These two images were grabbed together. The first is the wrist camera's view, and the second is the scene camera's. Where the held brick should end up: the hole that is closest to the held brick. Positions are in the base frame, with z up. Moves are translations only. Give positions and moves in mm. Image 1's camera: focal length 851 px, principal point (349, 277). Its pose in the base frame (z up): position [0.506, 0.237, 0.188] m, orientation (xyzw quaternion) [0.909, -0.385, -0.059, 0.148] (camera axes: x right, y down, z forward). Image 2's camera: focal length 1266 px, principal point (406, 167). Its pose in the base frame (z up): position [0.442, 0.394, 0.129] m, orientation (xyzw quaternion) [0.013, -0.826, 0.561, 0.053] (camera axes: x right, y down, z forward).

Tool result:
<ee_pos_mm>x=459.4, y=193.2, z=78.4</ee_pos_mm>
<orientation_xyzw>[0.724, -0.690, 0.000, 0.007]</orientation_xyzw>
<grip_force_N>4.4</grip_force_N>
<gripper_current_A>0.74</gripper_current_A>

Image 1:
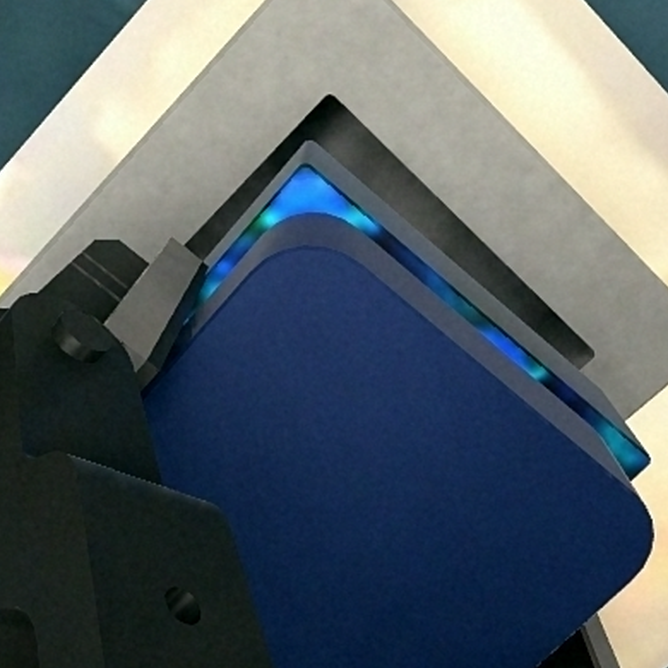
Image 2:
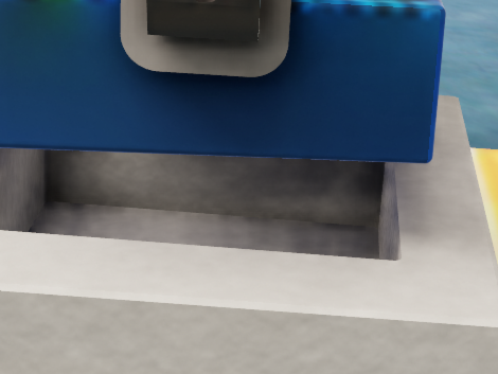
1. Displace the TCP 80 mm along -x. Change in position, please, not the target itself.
x=-80.0, y=0.0, z=0.0
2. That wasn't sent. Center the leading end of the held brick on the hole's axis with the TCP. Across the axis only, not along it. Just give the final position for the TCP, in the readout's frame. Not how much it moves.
x=462.4, y=195.4, z=78.4
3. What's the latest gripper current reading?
0.74 A
